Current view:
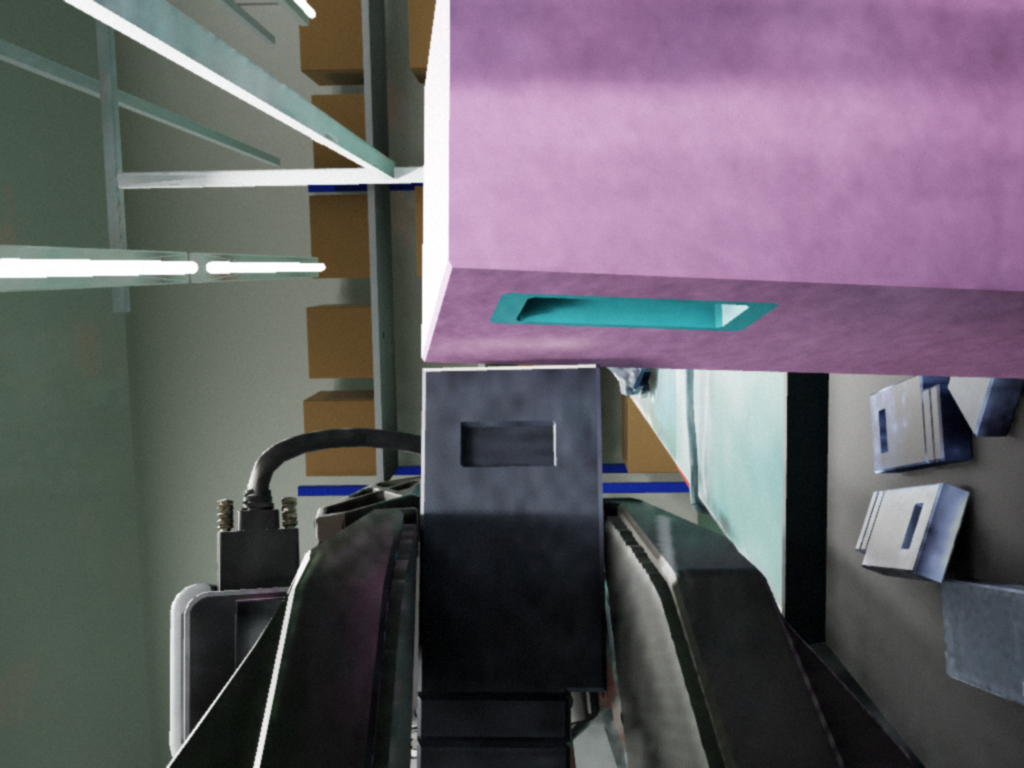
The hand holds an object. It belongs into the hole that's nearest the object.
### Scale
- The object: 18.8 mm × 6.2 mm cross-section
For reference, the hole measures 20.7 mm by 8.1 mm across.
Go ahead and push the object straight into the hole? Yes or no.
No. Roll the object 13.4° clockwise, as seen from its rear end. Shift the object 12 mm to the right and 14 mm toward the viewer. Then guide it straight in.
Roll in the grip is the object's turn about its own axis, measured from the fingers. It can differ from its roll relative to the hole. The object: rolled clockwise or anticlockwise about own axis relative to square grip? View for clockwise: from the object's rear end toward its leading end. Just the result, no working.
anticlockwise
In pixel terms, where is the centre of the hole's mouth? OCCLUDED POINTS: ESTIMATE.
(630, 313)
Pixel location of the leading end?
(512, 371)
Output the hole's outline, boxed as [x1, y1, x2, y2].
[515, 297, 751, 328]
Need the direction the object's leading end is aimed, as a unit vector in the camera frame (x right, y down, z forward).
[0.00, -0.98, 0.20]
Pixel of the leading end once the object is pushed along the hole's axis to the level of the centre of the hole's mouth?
(512, 351)
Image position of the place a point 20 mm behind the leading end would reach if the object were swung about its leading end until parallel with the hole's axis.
(513, 559)
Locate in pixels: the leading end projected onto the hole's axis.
(631, 336)
